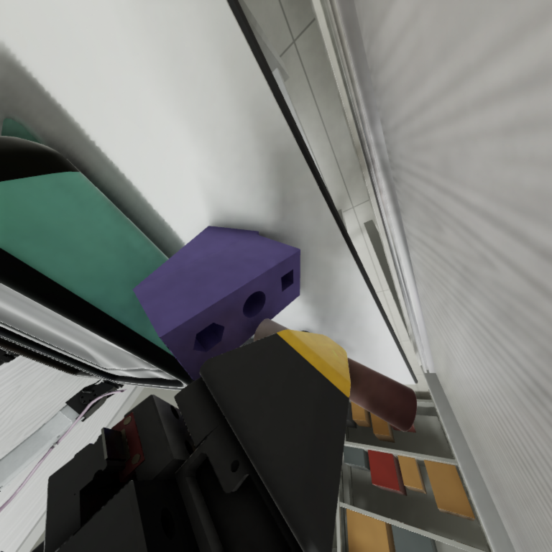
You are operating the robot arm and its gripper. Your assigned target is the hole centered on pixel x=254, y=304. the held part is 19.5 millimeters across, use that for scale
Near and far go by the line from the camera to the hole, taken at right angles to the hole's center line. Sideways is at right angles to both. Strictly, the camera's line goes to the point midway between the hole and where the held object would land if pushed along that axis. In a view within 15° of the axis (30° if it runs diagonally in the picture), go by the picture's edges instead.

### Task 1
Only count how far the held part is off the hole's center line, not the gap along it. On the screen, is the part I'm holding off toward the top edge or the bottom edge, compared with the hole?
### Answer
bottom
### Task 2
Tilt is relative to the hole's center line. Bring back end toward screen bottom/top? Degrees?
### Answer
Toward screen bottom, 9.7°
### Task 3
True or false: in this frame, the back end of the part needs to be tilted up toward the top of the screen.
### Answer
False
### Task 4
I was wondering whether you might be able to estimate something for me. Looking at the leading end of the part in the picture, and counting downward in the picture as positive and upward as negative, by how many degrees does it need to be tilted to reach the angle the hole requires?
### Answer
-9.7°
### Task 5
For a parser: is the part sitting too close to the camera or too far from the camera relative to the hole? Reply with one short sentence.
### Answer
It is too far from the camera.
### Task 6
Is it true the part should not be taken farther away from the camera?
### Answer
Yes
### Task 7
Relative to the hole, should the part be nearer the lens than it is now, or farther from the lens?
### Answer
Nearer
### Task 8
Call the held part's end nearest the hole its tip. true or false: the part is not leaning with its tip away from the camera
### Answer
true
